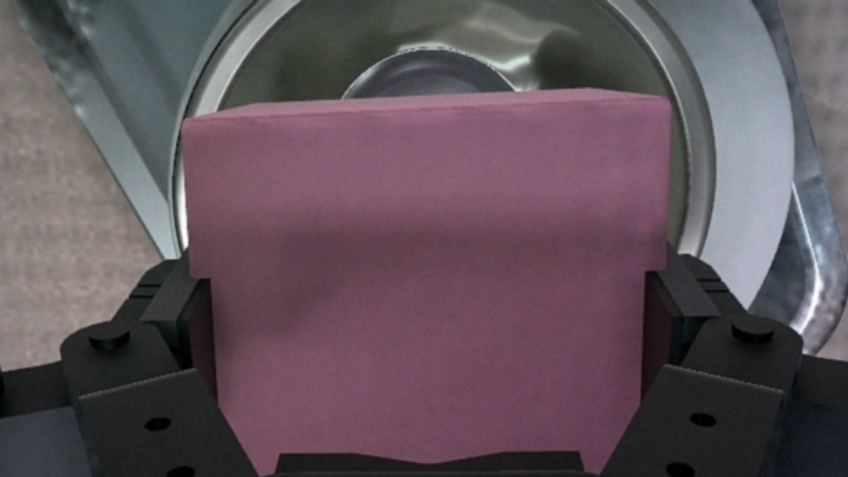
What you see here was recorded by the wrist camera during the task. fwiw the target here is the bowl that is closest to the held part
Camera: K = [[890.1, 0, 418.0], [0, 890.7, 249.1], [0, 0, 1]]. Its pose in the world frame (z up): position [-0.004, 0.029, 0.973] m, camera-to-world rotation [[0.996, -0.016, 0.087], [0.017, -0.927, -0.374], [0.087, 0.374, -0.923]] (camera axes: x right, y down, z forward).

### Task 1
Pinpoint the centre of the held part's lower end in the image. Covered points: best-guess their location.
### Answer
(423, 263)
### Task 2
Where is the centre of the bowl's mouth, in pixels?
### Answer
(450, 208)
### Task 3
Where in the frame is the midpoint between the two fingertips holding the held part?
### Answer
(428, 282)
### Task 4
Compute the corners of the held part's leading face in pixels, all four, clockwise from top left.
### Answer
(244, 95), (595, 87), (590, 418), (265, 426)
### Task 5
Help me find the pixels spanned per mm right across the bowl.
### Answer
4.0
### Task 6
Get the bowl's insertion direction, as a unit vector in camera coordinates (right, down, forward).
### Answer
[-0.09, -0.37, 0.92]
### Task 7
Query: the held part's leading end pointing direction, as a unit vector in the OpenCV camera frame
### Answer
[0.00, -0.20, 0.98]
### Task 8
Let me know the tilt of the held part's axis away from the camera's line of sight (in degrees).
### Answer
12
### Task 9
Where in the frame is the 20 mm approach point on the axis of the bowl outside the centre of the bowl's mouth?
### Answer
(461, 237)
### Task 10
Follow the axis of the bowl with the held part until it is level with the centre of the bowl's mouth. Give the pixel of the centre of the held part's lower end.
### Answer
(410, 208)
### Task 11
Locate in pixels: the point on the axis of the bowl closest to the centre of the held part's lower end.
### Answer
(470, 262)
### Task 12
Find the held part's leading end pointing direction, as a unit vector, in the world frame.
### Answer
[0.08, -0.18, -0.98]
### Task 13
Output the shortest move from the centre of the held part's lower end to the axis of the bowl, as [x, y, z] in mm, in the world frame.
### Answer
[10.0, 0.1, 0.0]
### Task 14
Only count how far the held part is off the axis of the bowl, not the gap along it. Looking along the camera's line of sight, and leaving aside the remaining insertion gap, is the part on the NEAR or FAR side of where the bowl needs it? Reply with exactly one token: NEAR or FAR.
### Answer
NEAR
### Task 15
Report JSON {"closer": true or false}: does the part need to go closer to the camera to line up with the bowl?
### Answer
{"closer": false}
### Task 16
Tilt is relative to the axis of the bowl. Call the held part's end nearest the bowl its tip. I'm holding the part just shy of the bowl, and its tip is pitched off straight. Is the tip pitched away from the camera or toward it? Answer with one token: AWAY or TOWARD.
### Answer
AWAY
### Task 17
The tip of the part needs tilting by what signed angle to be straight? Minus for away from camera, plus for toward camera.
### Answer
+11°
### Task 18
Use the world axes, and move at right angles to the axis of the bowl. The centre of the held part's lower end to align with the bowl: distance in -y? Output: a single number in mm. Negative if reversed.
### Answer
-0.1
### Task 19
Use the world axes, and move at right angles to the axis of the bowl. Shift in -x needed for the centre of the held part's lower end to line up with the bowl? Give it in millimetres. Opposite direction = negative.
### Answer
-10.0
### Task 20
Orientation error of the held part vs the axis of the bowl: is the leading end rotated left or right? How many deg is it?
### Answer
2° right
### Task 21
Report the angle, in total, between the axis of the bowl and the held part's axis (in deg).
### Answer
11
